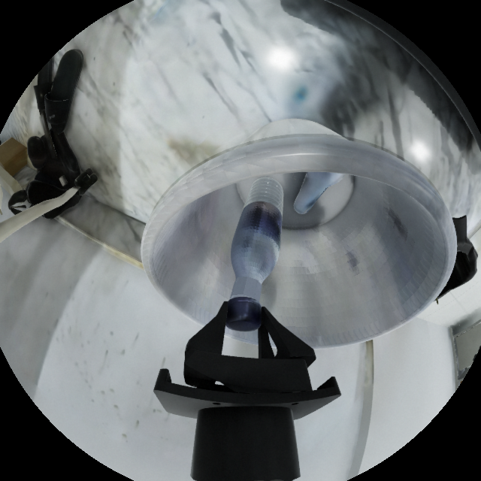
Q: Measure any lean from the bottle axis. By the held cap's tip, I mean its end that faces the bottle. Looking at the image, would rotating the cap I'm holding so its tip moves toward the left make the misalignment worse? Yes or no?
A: Yes
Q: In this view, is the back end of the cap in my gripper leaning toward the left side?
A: No
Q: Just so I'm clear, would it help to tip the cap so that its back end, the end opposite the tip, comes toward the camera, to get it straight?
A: No
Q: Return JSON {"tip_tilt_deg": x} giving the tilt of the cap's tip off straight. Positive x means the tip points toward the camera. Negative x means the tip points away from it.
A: {"tip_tilt_deg": -7.0}
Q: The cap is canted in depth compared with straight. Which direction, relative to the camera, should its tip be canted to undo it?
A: Toward the camera
